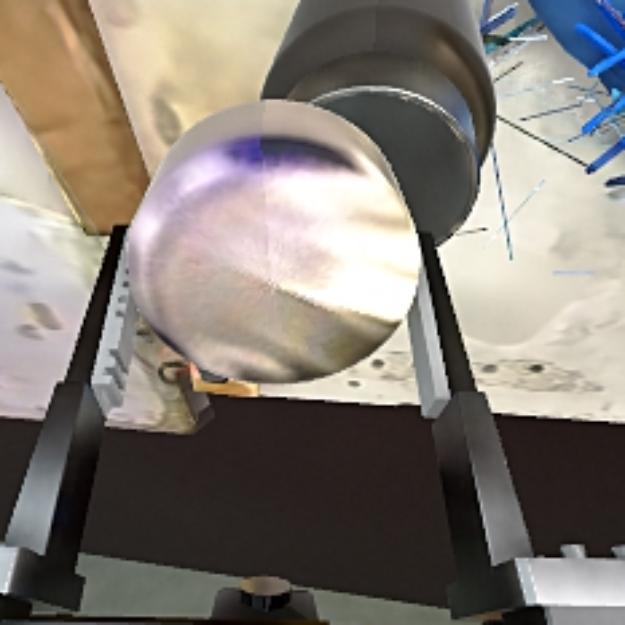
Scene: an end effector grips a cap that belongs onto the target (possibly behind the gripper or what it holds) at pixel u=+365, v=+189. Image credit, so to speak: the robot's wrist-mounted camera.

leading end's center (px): (274, 226)
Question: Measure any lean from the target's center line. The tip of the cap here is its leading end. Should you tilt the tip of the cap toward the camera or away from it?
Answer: toward
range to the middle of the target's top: 15.0 cm
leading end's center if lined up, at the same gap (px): (363, 218)
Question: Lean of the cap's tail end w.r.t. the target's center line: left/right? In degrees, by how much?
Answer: 8 degrees right
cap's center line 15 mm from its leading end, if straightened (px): (263, 263)
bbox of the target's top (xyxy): [262, 87, 482, 268]
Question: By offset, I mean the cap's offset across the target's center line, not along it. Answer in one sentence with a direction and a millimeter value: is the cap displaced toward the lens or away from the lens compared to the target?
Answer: It is displaced 8.0 mm away from the lens.
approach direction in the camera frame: [0.18, -0.68, 0.71]
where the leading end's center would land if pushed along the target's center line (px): (282, 198)
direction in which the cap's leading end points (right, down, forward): [0.03, -0.57, 0.82]
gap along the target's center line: 13.1 mm
